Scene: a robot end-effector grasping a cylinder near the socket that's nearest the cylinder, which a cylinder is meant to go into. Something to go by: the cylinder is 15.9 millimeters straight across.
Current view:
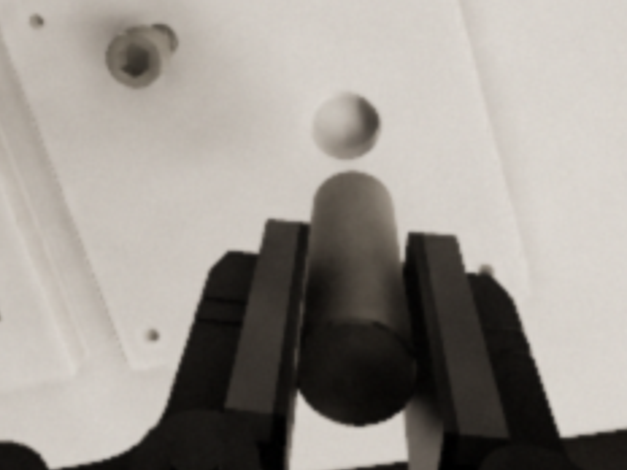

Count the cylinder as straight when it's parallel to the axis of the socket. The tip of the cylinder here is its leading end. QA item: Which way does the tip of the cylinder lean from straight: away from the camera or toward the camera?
The tip leans 2° away from the camera.
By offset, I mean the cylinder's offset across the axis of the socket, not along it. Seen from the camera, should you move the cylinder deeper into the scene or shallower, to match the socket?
Shallower
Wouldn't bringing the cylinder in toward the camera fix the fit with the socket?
Yes
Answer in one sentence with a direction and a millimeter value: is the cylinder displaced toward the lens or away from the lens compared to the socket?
It is displaced 4.3 mm away from the lens.
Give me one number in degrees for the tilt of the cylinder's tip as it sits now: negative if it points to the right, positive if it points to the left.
+2°
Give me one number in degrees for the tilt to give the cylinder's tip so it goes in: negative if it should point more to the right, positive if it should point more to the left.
-2°
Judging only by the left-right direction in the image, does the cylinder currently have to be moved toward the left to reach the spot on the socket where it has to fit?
Yes
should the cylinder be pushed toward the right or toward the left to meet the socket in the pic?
toward the left
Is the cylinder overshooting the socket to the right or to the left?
right
